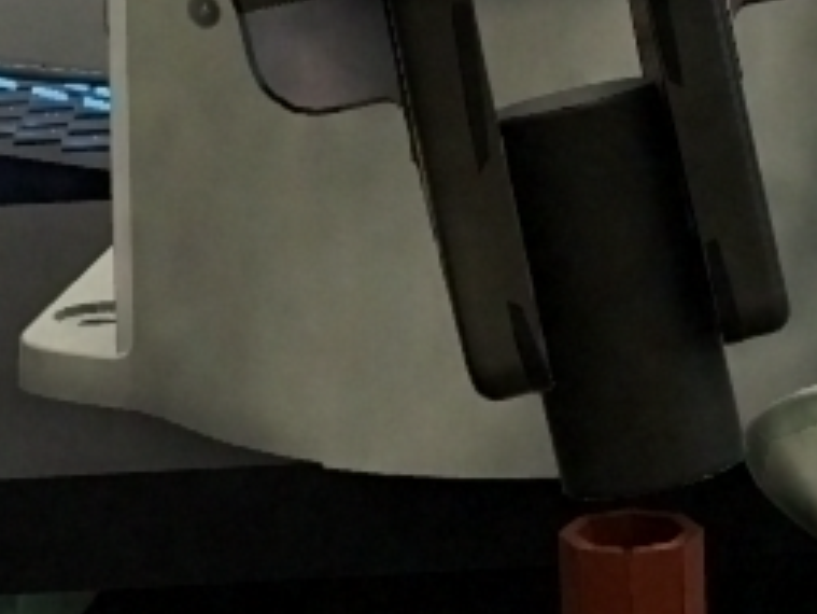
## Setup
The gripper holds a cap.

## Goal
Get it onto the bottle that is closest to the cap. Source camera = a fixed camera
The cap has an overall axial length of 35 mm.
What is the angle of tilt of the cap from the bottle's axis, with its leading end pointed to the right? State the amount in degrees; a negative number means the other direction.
+11
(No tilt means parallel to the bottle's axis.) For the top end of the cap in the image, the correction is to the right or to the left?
right
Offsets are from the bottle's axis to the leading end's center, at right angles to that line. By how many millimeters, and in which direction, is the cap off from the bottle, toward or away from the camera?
5 mm away from the camera
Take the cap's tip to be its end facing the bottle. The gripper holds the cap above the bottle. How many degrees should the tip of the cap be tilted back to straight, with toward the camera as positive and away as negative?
-6°
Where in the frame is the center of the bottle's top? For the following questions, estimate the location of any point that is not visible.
(630, 530)
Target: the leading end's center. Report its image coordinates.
(655, 473)
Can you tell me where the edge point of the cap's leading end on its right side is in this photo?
(747, 452)
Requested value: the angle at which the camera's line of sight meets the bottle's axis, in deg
72°
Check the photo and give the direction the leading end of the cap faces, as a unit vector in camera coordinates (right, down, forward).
[0.22, 0.97, 0.11]
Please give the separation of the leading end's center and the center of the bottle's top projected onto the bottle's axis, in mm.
4 mm
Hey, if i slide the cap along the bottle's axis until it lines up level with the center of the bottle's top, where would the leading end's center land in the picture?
(656, 513)
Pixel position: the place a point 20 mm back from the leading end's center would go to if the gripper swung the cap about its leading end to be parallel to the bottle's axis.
(648, 256)
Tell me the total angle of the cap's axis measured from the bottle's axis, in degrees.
12°
